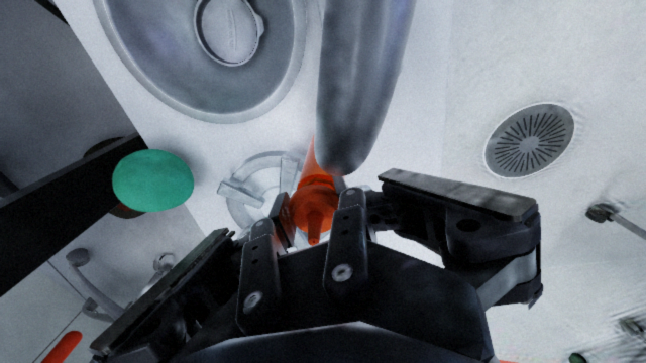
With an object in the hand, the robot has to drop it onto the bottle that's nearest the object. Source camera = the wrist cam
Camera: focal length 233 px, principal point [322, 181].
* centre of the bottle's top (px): [319, 197]
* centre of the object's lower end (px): [315, 205]
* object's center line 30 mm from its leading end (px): [316, 239]
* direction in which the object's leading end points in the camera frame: [-0.04, -0.53, 0.85]
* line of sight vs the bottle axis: 36.0°
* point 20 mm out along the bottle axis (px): [317, 215]
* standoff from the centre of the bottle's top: 13.7 mm
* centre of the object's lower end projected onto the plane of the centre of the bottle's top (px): [316, 193]
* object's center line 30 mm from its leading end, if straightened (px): [311, 239]
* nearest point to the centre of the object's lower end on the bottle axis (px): [318, 209]
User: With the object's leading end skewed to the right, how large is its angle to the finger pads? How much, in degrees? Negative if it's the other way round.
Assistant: 3.9
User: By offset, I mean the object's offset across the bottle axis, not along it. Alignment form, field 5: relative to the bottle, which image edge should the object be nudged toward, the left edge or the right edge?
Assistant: Right edge
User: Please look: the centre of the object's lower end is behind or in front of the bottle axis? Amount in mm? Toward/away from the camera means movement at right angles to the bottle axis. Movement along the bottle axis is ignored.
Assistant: in front, 2.8 mm
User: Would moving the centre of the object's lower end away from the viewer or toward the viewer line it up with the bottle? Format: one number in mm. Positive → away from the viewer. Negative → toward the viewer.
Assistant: 2.8
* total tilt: 5.1°
